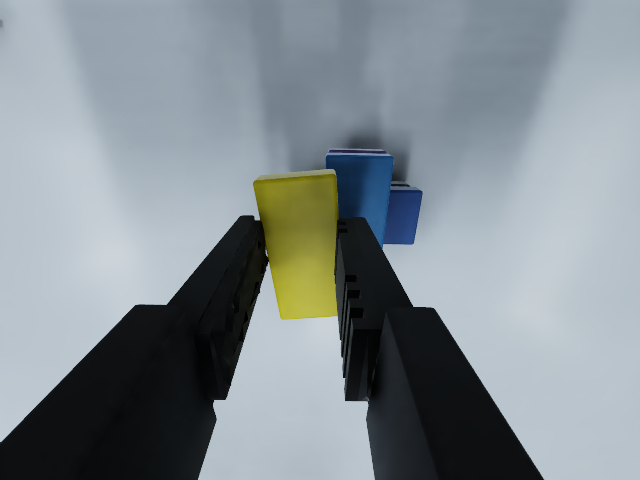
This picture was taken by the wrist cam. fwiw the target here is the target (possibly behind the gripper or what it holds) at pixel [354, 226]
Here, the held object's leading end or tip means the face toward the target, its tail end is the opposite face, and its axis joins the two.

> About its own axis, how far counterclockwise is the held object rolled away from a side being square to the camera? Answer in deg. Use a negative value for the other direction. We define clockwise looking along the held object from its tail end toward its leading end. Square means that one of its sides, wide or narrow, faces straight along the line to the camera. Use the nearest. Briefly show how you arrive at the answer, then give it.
Across its leading end, its midline runs from (271, 248) to (339, 243)
Square to the camera, that would run from (271, 242) to (339, 249)
So it's rolled about 12° counterclockwise
Answer: +12
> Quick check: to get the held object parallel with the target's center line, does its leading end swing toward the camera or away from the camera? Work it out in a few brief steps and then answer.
If it were straight, the held object would be seen about 26° from end-on
It's seen about 29° from end-on
Its tail end leans 29 - 26 = 3° away from the camera, so its leading end points toward the camera
Answer: away
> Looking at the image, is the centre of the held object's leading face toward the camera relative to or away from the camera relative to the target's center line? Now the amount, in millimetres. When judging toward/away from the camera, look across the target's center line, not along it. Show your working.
Leading end at (305, 246), target at (354, 226)
Gap along the axis ≈ 9.6 mm
Pushed straight on, it lands at (307, 233)
Its miss has a component of 4.7 px away from the camera
Scale that way ≈ 2.91 px/mm
Offset = 4.7 / 2.91 = 1.6 mm
Answer: 1.6 mm away
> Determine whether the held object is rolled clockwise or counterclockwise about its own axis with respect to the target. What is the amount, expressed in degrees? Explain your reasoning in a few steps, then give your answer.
Across its leading end, its midline runs from (271, 248) to (339, 243)
Matched to the target, that would run from (271, 245) to (339, 246)
So it's rolled about 6° counterclockwise
Answer: 6 deg counterclockwise
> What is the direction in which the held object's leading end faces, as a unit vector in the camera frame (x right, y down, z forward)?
[0.00, -0.46, 0.89]
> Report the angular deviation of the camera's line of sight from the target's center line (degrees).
22
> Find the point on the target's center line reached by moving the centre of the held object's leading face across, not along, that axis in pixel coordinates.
(358, 239)
